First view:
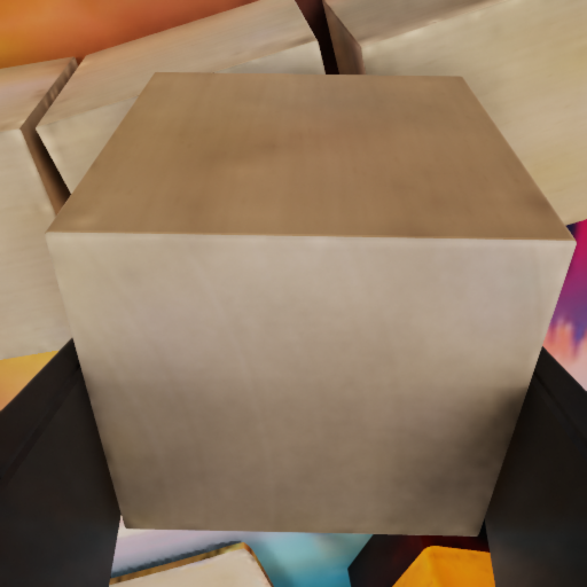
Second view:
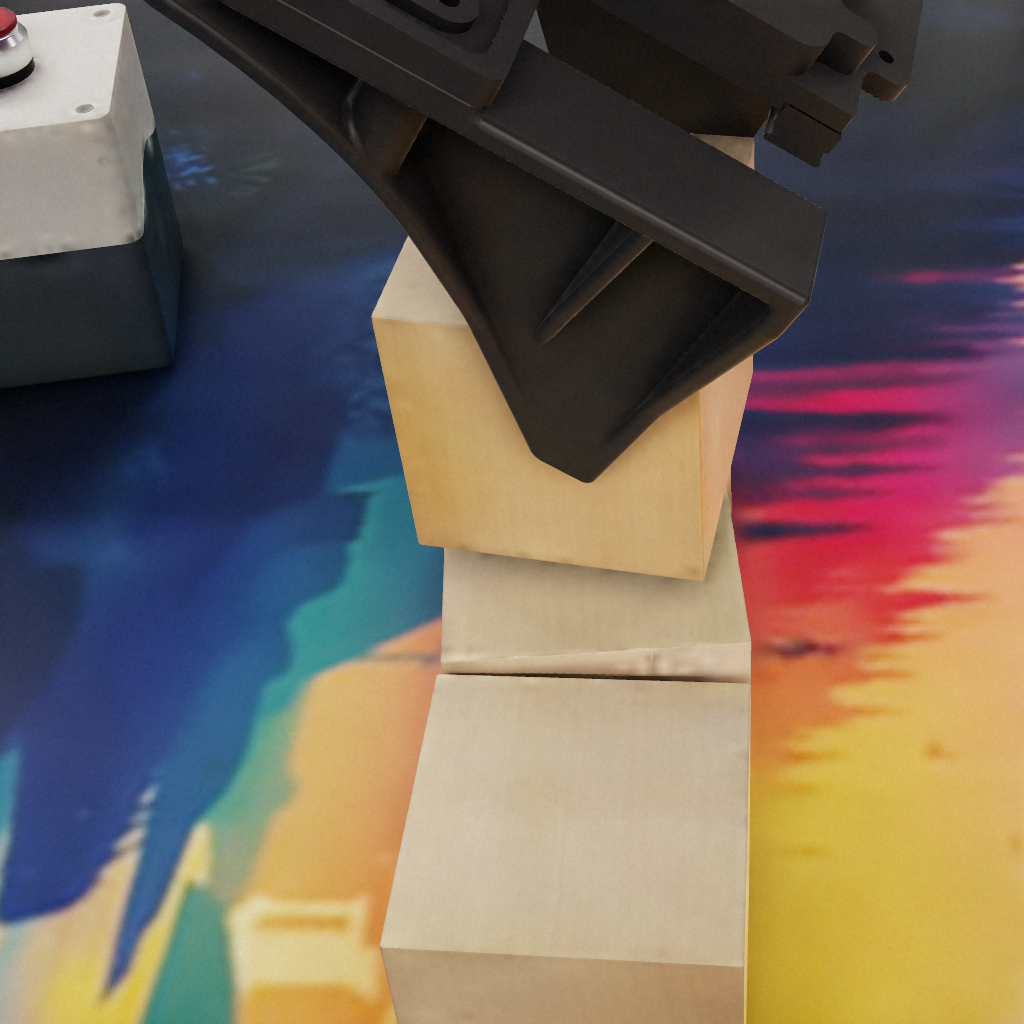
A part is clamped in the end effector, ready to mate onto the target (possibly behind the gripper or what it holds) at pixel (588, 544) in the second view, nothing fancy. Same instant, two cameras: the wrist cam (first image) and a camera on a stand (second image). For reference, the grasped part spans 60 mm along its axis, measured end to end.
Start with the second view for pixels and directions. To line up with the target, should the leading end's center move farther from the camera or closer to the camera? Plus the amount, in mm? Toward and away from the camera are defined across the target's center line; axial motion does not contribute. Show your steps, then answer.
The second view: leading end at (591, 456), target at (588, 544)
The first view: leading end at (305, 207), target at (221, 208)
Let g be the gap along the axis, d the offset away from the second view's camera, and s the offset to the right in the second view
s ≈ 1.9 mm
In the second view it looks 17.8 mm out along the axis: 0.74 g + 0.67 d = 17.8
In the first view it looks 18.1 mm across the axis (right is positive): 0.95 d + 0.33 s = 18.1
Solving: g = 7.4 mm, d = 18.4 mm
Answer: 18.4 mm closer

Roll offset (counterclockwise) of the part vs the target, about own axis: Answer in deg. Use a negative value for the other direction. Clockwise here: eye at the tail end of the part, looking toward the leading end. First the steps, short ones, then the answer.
Across its leading end, its midline runs from (458, 440) to (730, 472)
Matched to the target, that would run from (453, 467) to (731, 444)
So it's rolled about 16° clockwise
Answer: -16

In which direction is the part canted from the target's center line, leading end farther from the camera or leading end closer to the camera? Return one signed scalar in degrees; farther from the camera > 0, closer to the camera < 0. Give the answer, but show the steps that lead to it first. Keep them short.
If it were straight, the part would be seen about 51° from end-on
It's seen about 44° from end-on
Its tail end leans 51 - 44 = 7° closer to the camera, so its leading end points farther from the camera
Answer: 7

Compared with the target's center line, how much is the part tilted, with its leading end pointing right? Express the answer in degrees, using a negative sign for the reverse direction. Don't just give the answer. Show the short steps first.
Leading end at (591, 456)
10 mm back along its center line: (588, 421)
If it were straight, that would be at (588, 417)
The difference has a component of 0.8 px left
At about 5.03 px/mm, that's 0.8 / 5.03 = 0.2 mm
Its tail end leans asin(0.2 / 10) = 1° that way, so its leading end points right
Answer: 1
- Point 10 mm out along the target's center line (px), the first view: (221, 230)
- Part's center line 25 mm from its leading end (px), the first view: (305, 272)
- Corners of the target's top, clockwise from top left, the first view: (32, 126), (318, 38), (373, 273), (147, 336)
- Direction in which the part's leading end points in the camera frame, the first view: [0.02, -0.59, 0.81]
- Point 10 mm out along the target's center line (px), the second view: (585, 505)
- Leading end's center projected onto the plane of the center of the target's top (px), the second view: (593, 483)
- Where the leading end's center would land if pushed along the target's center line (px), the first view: (301, 192)
